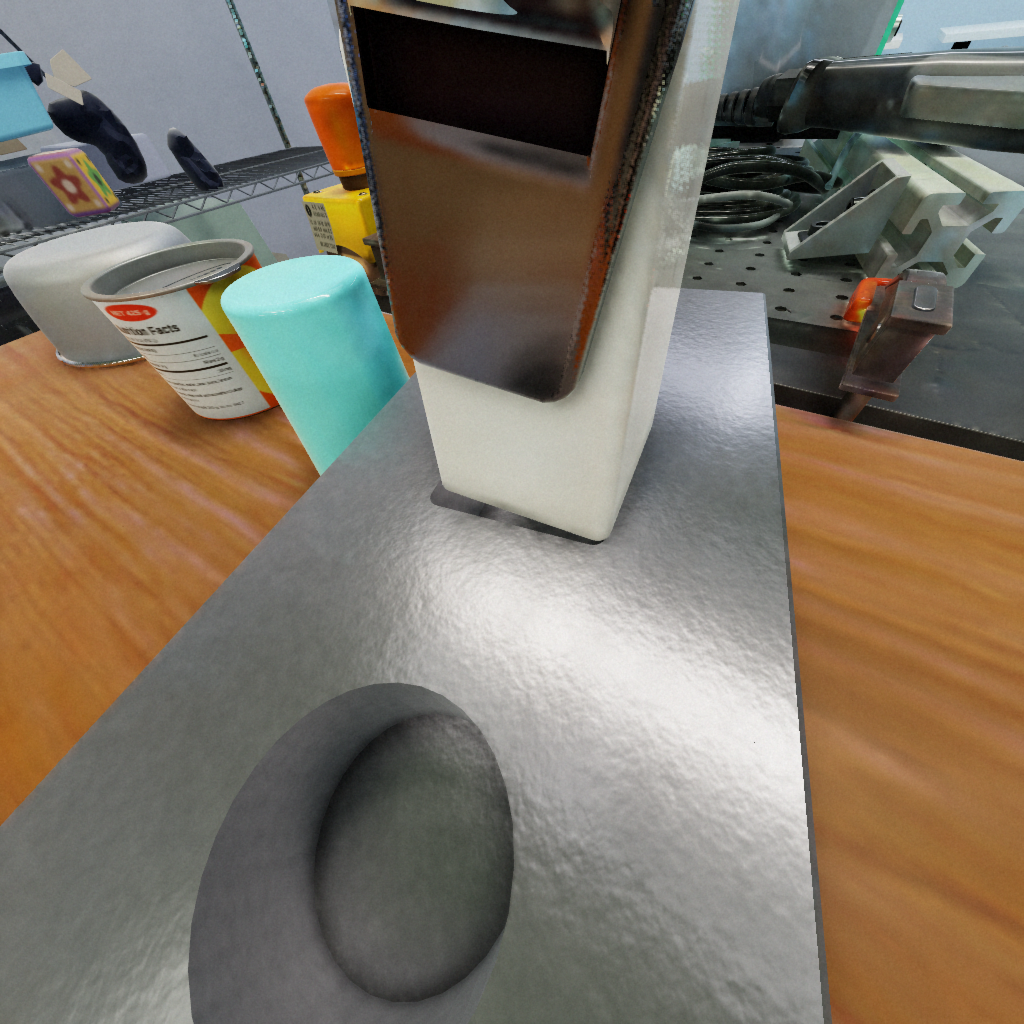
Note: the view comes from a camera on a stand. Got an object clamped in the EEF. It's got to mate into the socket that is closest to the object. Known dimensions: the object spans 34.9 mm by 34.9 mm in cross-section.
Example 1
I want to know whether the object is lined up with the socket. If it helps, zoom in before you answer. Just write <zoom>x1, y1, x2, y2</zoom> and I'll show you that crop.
<zoom>390, 270, 860, 740</zoom>
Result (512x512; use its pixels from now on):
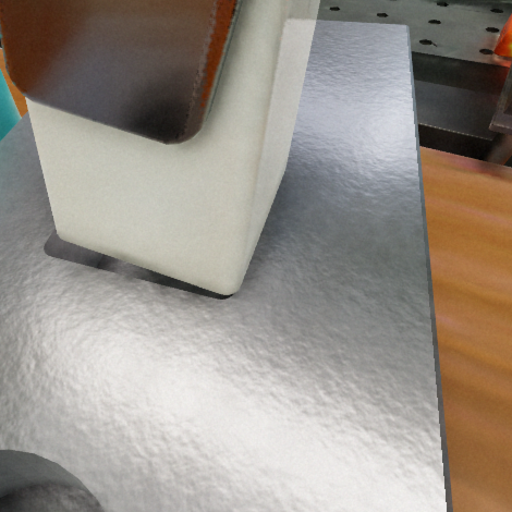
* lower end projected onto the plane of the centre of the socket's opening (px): (175, 212)
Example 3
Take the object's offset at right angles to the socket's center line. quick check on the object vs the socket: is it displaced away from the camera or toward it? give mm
toward the camera, 1.7 mm
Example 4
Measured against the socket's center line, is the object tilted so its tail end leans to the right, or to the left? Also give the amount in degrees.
0 degrees
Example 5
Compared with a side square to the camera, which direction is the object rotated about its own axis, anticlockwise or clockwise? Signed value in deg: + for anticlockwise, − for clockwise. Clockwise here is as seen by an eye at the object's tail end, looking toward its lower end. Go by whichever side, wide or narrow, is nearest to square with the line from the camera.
-22
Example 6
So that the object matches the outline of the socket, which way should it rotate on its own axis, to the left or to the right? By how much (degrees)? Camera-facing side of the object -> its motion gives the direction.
right, 6 degrees
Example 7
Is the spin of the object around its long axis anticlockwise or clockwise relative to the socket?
clockwise
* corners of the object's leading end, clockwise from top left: (134, 133), (286, 167), (234, 302), (53, 239)
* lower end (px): (175, 202)
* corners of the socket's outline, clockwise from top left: (111, 140), (267, 165), (232, 303), (38, 253)
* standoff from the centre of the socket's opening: 2.7 mm
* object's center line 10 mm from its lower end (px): (175, 161)
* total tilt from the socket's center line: 1 degree
